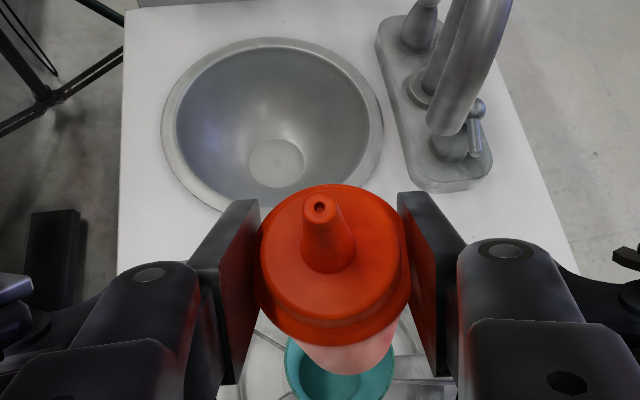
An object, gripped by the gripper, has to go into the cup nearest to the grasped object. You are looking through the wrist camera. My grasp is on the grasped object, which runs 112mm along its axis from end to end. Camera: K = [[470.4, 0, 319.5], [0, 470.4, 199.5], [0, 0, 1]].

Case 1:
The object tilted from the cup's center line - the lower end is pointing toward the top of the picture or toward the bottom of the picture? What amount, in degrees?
1.3° up

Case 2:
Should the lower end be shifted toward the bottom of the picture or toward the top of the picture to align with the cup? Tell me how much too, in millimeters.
7 mm down

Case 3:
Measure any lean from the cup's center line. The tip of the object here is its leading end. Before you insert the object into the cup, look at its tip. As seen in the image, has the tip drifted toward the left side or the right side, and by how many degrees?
The right side, 8.1 degrees

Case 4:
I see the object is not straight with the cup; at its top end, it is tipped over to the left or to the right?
It is tipped to the left.
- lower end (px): [346, 325]
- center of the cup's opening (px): [339, 358]
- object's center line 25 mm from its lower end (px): [343, 313]
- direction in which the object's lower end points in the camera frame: [0.09, 0.41, 0.91]

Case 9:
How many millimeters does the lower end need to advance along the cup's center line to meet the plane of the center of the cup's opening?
Can't tell exactly when looking along the axis: about 33 to 55 mm. A side view would settle it.
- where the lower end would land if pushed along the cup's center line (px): [337, 341]
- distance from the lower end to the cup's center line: 7 mm
